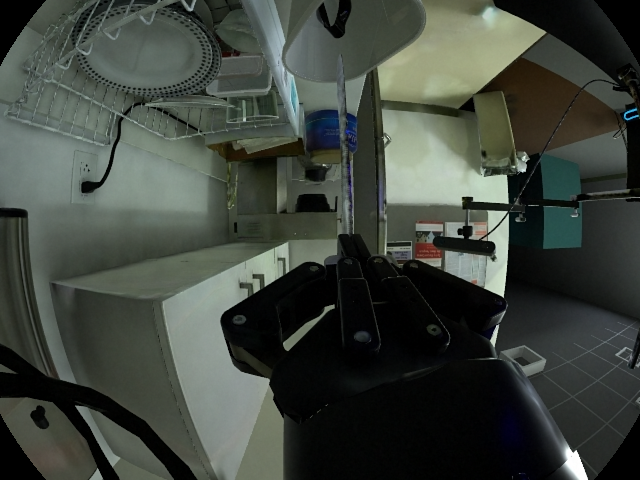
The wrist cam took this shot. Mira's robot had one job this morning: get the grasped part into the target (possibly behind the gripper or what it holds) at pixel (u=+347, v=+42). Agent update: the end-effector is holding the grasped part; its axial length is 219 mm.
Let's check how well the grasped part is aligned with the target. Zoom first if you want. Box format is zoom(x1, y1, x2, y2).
zoom(200, 0, 430, 230)
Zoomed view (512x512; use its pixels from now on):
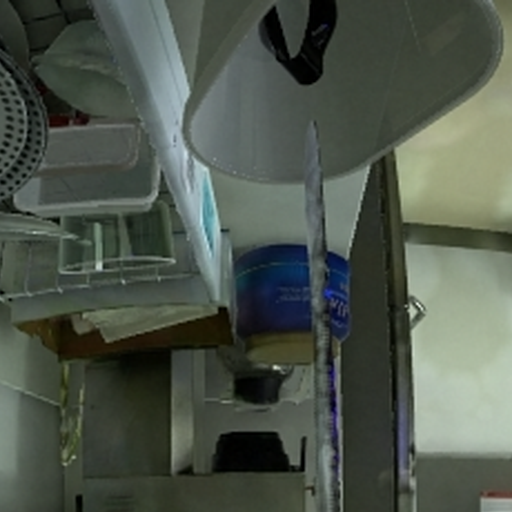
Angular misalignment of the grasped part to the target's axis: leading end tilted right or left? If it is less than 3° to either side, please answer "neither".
neither
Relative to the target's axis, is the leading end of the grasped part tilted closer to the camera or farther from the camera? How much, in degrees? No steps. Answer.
13.0° farther
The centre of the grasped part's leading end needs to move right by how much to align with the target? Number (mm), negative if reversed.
+8.5
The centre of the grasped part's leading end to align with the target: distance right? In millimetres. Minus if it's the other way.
+8.5
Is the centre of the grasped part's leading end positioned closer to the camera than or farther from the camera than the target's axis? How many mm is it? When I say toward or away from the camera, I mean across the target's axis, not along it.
20.2 mm farther
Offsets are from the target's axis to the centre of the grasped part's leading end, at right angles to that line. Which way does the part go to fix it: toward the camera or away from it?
Toward the camera, 20.2 mm.
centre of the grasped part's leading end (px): (310, 123)
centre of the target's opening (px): (328, 94)
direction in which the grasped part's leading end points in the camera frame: [0.00, -0.99, 0.16]
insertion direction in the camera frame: [-0.01, -1.00, -0.07]
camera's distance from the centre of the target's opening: 26.4 cm
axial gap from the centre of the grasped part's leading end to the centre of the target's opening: 0.8 mm
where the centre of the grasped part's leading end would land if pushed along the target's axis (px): (310, 122)
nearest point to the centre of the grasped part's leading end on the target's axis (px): (328, 96)
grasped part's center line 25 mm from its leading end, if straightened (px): (313, 165)
